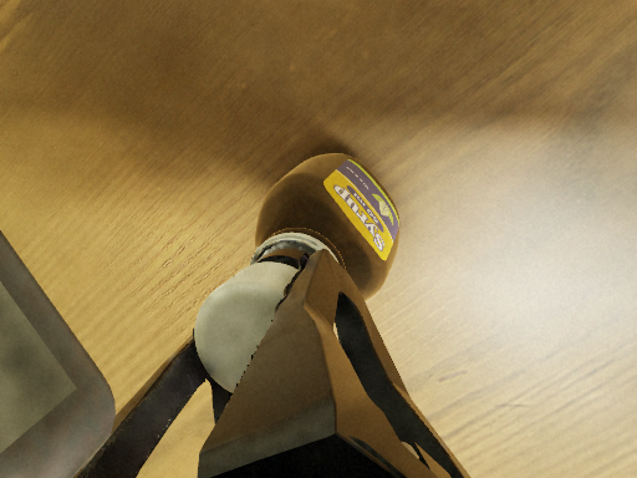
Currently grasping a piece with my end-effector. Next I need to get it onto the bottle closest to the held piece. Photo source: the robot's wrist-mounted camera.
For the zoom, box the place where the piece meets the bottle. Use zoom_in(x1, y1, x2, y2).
zoom_in(180, 190, 390, 400)
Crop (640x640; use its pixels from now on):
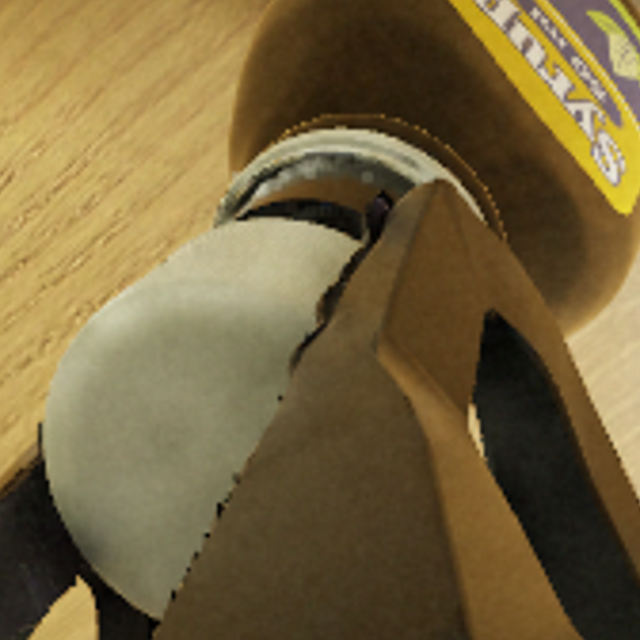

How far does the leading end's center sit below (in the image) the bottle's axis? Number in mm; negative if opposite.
-2.8

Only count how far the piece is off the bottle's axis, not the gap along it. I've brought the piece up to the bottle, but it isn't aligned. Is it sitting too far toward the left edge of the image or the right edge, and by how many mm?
The right edge, 4.1 mm

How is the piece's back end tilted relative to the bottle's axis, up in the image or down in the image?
Up

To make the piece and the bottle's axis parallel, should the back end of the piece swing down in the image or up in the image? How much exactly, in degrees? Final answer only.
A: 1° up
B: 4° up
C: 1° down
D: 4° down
D

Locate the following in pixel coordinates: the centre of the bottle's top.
[312, 326]

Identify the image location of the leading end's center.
[289, 394]

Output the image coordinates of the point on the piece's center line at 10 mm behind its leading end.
[242, 440]

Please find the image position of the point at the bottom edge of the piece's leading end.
[288, 562]

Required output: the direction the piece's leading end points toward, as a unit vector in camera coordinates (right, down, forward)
[0.29, -0.23, 0.93]

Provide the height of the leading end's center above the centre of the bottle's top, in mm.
19.7 mm

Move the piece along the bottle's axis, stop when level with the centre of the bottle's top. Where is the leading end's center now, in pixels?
[354, 301]

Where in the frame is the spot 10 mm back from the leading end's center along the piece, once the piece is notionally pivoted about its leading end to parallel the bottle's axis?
[249, 450]

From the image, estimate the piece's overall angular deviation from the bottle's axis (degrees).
5°
